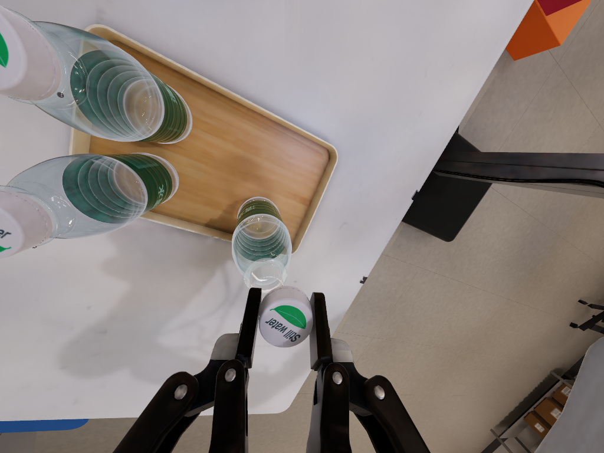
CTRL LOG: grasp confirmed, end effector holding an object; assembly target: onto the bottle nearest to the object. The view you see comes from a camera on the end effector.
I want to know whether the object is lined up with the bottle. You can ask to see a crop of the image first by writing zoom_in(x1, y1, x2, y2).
zoom_in(220, 250, 320, 350)
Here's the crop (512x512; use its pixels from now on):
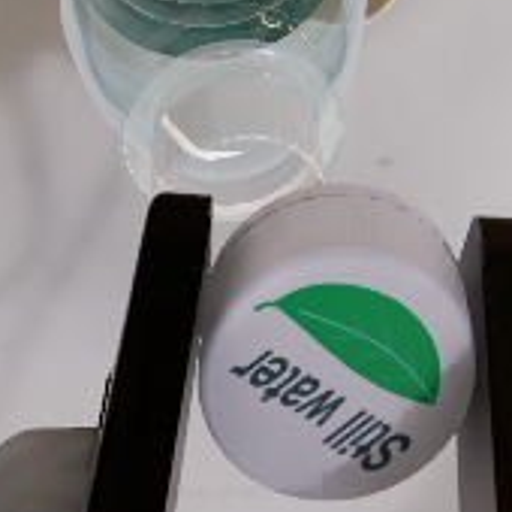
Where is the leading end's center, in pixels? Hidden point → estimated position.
(335, 302)
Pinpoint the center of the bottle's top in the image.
(242, 207)
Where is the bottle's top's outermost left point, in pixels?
(150, 228)
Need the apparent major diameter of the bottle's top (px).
184 px
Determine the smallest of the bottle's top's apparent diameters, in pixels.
144 px
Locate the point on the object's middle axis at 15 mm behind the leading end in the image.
(339, 379)
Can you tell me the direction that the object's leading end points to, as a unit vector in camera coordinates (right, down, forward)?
[-0.11, -0.16, 0.98]
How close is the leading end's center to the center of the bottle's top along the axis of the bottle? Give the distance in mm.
18.8 mm
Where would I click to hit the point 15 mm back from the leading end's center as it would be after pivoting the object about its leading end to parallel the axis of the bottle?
(356, 400)
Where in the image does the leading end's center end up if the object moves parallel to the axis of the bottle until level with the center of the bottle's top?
(314, 205)
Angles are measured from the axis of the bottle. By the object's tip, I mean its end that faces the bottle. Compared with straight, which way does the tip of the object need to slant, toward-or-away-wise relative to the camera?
Toward the camera
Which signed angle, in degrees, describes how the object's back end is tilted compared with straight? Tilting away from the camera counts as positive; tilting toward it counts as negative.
-13°
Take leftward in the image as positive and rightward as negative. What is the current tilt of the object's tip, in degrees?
-6°
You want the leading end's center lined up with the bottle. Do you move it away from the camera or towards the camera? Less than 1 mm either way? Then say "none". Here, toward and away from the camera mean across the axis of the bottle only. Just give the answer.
towards
